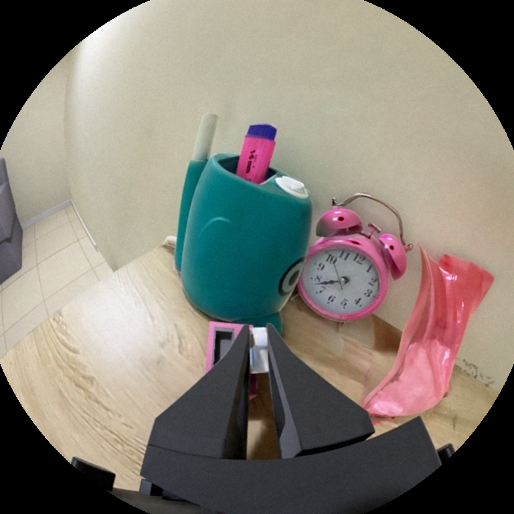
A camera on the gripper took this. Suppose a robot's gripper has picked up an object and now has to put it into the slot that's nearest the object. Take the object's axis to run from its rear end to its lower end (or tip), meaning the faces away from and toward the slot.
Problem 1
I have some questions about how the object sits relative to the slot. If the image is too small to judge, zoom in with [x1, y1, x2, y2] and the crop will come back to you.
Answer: [170, 300, 300, 430]
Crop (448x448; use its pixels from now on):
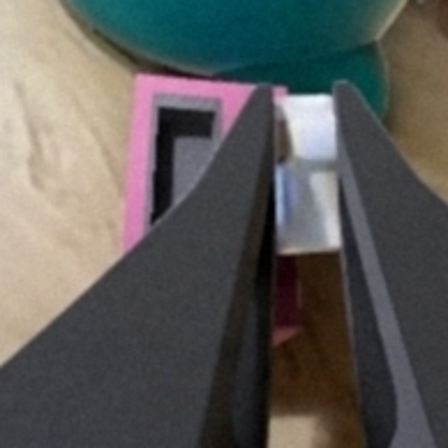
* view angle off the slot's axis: 22°
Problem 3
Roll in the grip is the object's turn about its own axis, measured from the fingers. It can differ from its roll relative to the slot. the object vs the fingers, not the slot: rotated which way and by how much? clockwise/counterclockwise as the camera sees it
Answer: counterclockwise, 2°
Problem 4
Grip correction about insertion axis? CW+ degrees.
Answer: +2°
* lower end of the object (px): (301, 179)
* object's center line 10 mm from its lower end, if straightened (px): (315, 156)
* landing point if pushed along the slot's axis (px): (290, 196)
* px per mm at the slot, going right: 5.6
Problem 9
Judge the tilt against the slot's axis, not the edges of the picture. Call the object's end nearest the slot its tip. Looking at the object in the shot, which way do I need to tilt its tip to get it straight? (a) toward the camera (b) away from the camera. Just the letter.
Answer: a
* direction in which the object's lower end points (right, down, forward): [-0.14, 0.63, 0.76]
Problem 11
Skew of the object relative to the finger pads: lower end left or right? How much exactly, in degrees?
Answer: left, 8°
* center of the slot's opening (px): (184, 173)
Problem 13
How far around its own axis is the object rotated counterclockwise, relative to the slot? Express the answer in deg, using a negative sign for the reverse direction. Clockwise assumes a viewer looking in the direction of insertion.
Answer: 2
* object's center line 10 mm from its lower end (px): (310, 167)
